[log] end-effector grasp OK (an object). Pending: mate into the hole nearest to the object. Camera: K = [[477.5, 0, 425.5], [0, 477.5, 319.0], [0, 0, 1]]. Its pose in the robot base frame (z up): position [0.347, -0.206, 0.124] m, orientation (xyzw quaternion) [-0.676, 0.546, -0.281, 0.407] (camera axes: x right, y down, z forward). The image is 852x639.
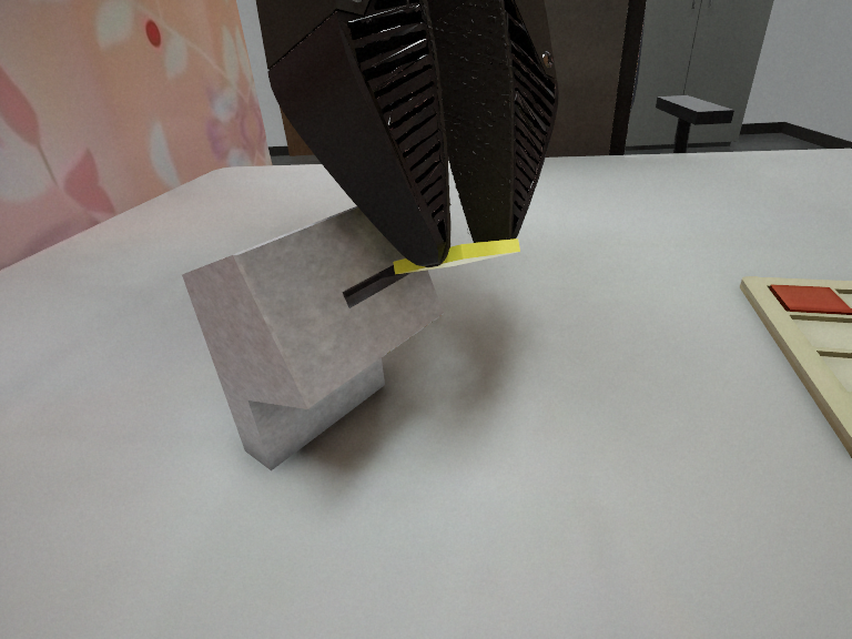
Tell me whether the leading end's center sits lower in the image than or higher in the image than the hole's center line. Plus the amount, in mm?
2.5 mm higher
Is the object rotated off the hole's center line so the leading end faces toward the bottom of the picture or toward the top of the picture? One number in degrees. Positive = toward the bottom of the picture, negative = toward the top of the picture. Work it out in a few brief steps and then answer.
Leading end at (424, 264)
20 mm back along its center line: (477, 251)
If it were straight, that would be at (476, 253)
The difference has a component of 1.5 px toward the top of the picture
At about 3.79 px/mm, that's 1.5 / 3.79 = 0.4 mm
Its tail end leans asin(0.4 / 20) = 1° that way, so its leading end points toward the bottom of the picture
Answer: 1
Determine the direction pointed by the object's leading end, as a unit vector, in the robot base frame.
[0.37, 0.85, -0.39]
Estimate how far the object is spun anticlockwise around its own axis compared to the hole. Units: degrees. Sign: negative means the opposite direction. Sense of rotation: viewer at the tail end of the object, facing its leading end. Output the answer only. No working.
-16
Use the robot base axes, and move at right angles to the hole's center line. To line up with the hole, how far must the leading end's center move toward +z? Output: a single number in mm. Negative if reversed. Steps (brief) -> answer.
Move toward the bottom of the picture ≈ 2.5 mm, along [-0.36, -0.23, -0.90]
Move away from the viewer ≈ -12.0 mm, along [0.84, -0.49, -0.21]
z: 2.5 × -0.9 + -12.0 × -0.21 = 0.3 mm
Answer: 0.3
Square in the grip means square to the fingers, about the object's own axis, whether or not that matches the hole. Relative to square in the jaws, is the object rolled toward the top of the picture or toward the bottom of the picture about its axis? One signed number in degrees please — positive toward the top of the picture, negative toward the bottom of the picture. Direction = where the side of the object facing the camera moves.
1
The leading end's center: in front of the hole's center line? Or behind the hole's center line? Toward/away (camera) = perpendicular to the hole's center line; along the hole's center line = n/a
Behind
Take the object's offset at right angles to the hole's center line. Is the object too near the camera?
No
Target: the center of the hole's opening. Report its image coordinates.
(379, 281)
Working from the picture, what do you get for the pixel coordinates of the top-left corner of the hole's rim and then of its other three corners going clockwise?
(342, 292), (406, 257), (412, 272), (349, 308)
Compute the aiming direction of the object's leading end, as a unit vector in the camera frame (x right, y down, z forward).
[-0.70, 0.08, 0.71]
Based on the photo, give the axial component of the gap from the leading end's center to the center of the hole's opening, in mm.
7.4
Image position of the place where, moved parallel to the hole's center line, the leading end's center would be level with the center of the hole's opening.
(407, 267)
